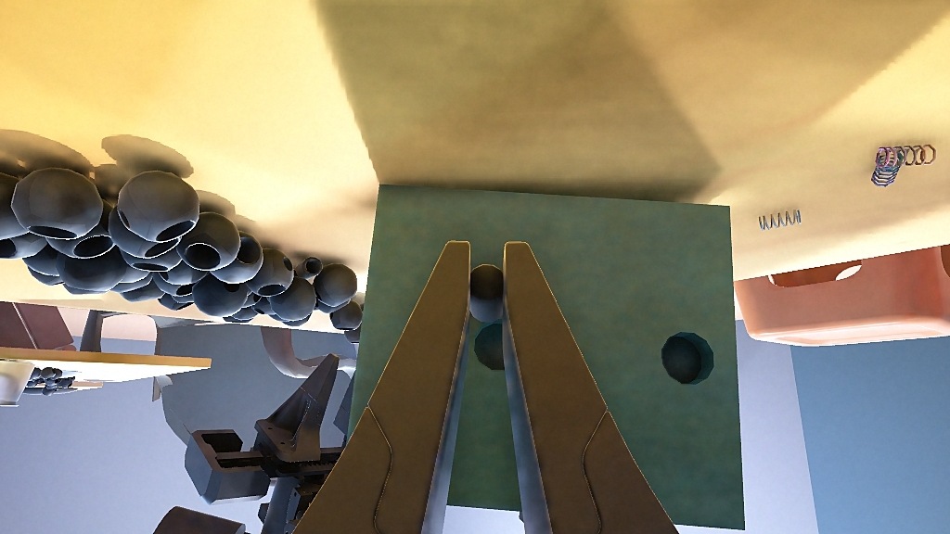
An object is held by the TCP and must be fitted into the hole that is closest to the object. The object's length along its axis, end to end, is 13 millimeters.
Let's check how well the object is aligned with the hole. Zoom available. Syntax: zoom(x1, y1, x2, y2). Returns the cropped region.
zoom(380, 250, 560, 430)
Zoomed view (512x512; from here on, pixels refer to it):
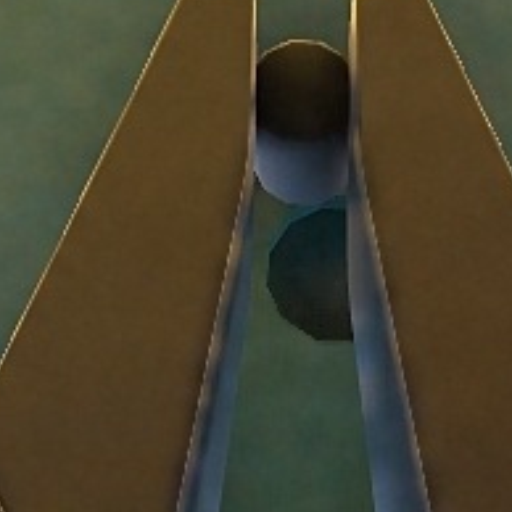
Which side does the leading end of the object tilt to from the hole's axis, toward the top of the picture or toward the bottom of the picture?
Down
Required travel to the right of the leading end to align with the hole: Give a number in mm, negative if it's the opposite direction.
3.0
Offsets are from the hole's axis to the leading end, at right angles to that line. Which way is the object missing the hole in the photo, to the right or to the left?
It's missing it to the left.
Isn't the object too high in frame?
Yes
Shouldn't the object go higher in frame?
No
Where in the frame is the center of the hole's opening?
(337, 267)
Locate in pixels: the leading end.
(304, 158)
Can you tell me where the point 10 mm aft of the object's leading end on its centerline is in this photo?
(302, 104)
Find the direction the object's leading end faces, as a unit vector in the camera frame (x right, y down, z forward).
[0.04, 0.44, 0.90]
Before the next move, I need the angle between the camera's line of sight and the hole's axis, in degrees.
6°
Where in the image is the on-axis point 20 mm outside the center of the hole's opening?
(344, 238)
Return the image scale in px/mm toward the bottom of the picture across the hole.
11.5
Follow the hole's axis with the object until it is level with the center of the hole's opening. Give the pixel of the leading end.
(303, 206)
